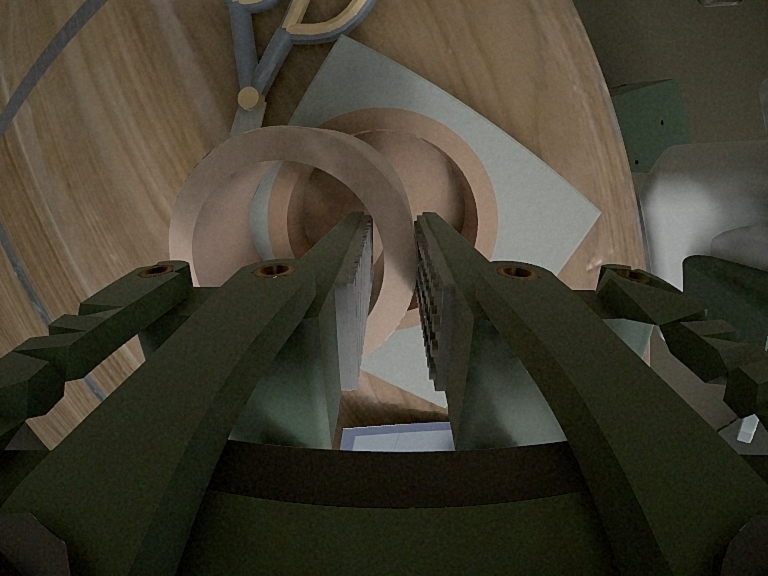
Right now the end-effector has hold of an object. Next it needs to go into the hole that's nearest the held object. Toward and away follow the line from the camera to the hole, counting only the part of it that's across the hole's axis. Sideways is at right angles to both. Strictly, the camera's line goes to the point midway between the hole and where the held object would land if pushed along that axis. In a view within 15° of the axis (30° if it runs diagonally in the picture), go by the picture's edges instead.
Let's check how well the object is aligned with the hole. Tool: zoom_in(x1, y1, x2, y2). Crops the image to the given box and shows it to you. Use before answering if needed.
zoom_in(140, 30, 590, 480)
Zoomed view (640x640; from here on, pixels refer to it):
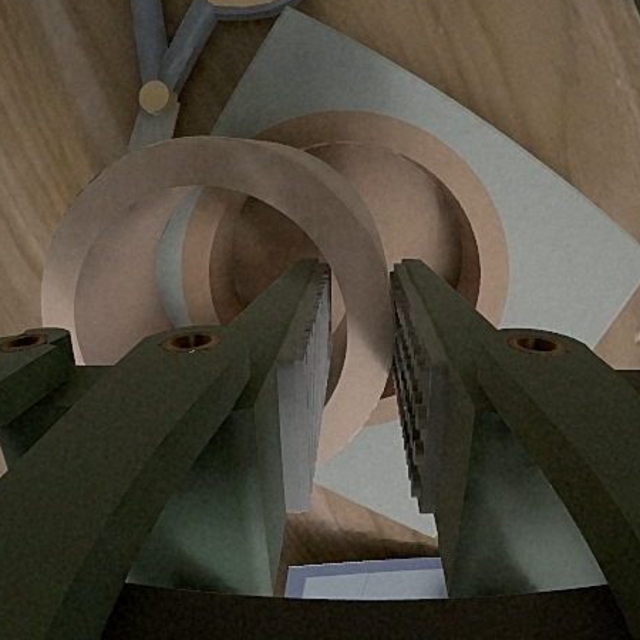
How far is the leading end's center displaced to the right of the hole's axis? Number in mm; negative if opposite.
-26
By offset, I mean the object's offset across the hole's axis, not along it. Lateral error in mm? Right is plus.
-26 mm
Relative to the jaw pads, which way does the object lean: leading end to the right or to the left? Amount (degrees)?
right, 1°
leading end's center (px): (250, 275)
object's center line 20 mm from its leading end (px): (234, 294)
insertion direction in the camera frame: [0.02, -0.41, 0.91]
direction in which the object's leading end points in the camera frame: [0.03, -0.40, 0.92]
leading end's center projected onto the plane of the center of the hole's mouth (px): (251, 274)
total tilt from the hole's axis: 1°
